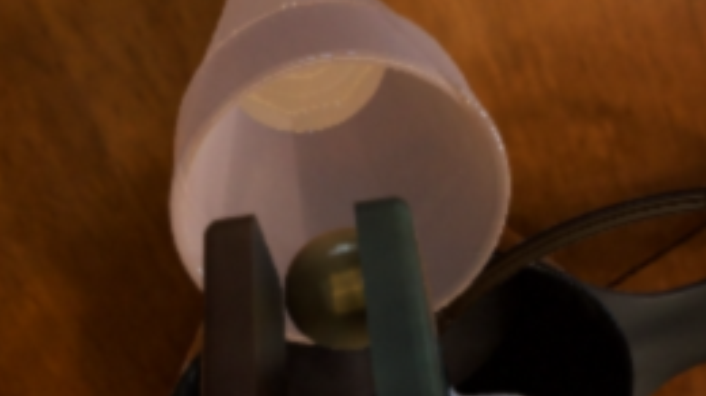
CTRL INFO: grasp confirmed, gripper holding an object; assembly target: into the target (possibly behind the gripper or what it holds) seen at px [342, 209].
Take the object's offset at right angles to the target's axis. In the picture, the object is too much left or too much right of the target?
Too much left

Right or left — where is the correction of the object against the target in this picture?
Right
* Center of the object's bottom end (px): [344, 276]
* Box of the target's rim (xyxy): [183, 65, 497, 337]
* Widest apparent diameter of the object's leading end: 119 px
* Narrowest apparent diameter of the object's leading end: 104 px
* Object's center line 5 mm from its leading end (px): [349, 295]
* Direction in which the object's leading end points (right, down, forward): [-0.10, -0.38, 0.92]
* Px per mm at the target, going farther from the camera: 5.7
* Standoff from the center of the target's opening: 17.0 mm
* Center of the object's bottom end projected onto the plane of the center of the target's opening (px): [328, 210]
